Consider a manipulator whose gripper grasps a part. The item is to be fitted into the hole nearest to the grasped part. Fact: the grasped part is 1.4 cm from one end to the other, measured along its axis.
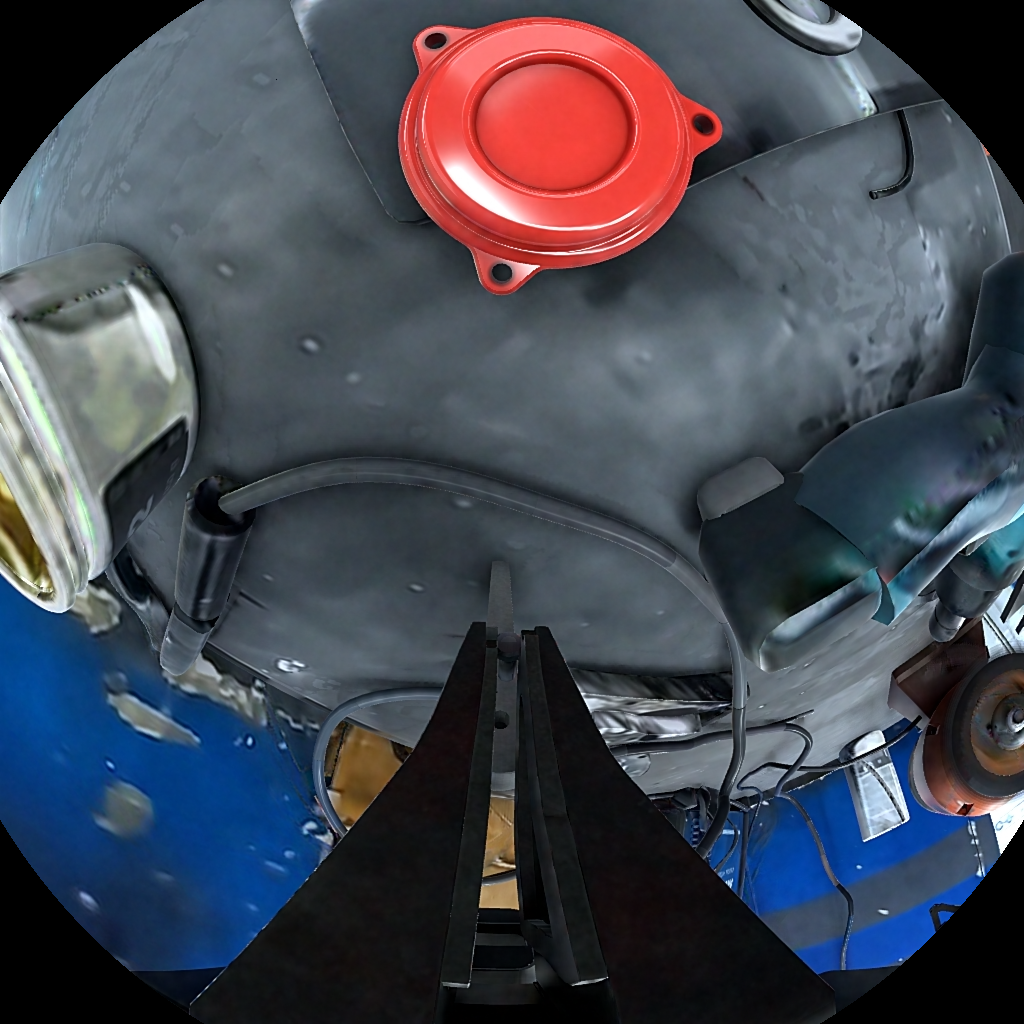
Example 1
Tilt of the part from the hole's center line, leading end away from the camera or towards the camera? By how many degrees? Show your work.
If it were straight, the part would be seen about 29° from end-on
It's seen about 33° from end-on
Its tail end leans 33 - 29 = 4° away from the camera, so its leading end points towards the camera
So: Towards, 4 degrees
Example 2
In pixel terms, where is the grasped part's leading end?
[506, 675]
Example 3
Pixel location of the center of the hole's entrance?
[500, 719]
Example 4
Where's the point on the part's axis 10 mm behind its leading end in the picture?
[508, 650]
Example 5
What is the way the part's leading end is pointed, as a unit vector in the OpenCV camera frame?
[-0.04, 0.82, 0.57]
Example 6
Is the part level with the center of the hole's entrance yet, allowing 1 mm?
No
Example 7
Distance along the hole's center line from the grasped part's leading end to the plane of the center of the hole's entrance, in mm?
26.0 mm
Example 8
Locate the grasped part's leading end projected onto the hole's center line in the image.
[503, 676]
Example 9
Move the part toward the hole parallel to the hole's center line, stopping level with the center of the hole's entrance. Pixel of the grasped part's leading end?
[502, 719]
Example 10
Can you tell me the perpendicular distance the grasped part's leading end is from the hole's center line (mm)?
0.7 mm
